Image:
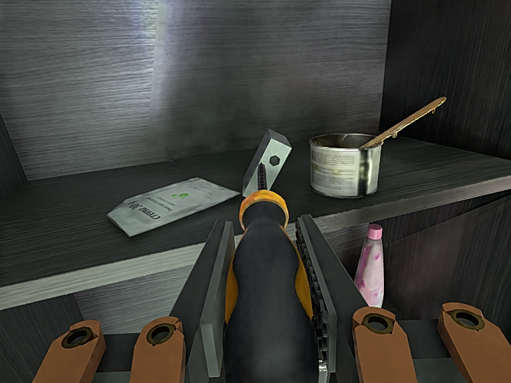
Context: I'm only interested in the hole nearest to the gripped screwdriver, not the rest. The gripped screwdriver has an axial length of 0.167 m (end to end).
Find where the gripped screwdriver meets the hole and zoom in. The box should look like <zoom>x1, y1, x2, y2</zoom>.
<zoom>200, 110, 300, 210</zoom>
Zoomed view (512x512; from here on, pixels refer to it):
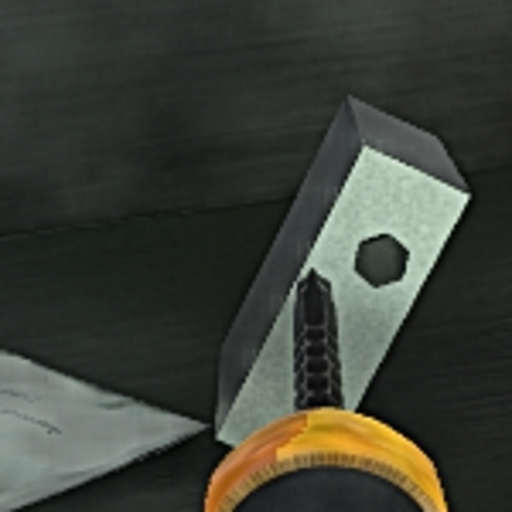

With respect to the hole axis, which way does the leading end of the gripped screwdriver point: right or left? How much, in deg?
Right, 2°

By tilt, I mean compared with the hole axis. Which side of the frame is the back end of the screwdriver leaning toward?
Left

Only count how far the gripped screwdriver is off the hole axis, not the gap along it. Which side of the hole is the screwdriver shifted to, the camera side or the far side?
The camera side, 8.2 mm.

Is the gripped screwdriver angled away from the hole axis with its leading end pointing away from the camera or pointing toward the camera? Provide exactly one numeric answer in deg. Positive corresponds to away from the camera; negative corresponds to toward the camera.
-4

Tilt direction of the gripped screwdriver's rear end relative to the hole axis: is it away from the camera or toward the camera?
Away

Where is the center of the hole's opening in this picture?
[381, 260]

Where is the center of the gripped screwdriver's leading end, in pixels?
[312, 274]

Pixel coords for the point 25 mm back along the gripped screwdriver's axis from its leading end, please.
[316, 341]

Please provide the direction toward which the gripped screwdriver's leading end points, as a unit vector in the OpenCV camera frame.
[0.00, -0.46, 0.89]

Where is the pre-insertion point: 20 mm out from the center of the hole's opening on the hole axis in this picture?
[391, 295]

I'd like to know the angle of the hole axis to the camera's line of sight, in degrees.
17°

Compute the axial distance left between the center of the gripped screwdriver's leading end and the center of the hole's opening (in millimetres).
26.5 mm

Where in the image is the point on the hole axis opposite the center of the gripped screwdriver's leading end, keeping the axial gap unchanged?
[395, 308]

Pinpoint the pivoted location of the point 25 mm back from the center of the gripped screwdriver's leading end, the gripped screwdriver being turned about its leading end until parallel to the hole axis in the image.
[319, 326]

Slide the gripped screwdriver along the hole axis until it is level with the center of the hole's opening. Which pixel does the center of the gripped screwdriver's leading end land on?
[306, 229]
